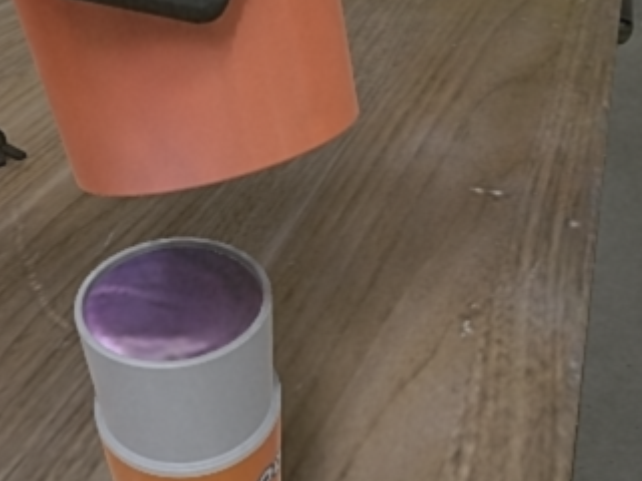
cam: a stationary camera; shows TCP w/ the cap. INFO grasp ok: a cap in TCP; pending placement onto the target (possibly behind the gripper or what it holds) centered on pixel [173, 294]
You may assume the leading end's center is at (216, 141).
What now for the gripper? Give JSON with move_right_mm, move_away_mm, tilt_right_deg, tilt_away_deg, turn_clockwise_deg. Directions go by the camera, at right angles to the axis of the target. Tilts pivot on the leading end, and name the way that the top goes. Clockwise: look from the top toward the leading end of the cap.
{"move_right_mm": -6.4, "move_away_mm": 5.8, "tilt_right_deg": 10, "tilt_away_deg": -15, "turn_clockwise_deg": 0}
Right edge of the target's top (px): (271, 283)
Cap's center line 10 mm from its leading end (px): (187, 30)
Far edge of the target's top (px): (169, 236)
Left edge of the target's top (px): (72, 305)
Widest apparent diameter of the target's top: 199 px
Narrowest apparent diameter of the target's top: 128 px
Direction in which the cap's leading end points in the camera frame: [0.23, 0.85, 0.47]
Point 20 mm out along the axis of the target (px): (151, 148)
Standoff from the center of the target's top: 23 mm
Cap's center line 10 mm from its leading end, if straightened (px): (208, 33)
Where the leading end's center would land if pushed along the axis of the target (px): (228, 320)
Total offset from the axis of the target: 9 mm
